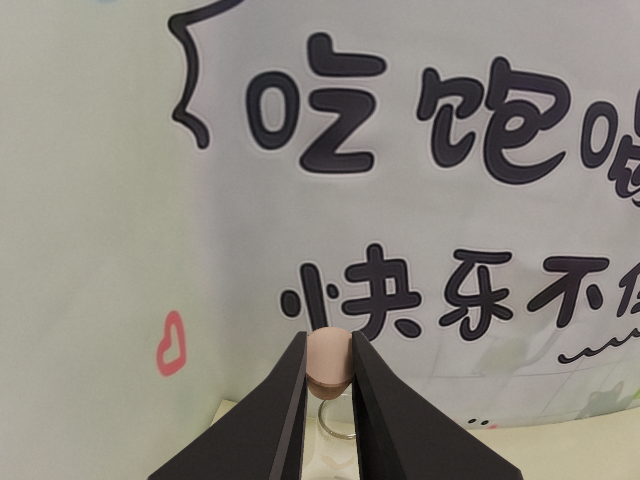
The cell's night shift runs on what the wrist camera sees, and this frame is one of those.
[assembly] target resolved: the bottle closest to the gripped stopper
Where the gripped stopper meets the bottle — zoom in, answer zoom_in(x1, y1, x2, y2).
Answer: zoom_in(170, 260, 380, 470)
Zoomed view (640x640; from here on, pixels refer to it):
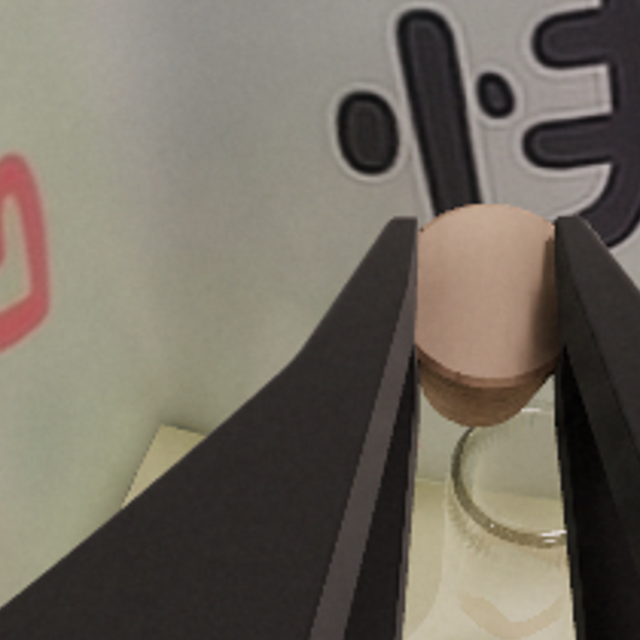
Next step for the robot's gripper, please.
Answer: Swing the gripped stopper's upper end 3° to the left and 19° away from the viewer, pivoting on its leading end. Shift the gripped stopper 11.3 mm to the right and 3.3 mm toward the viewer. Then push it straight in.
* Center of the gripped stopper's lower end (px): [477, 373]
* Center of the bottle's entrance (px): [541, 466]
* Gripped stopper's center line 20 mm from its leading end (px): [485, 328]
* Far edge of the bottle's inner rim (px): [547, 409]
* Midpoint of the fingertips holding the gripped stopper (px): [486, 255]
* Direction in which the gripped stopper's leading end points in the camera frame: [-0.03, 0.68, 0.74]
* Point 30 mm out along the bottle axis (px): [563, 355]
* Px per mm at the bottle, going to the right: 6.5
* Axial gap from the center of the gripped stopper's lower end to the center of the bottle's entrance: 18.8 mm
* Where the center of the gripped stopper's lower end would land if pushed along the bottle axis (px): [471, 440]
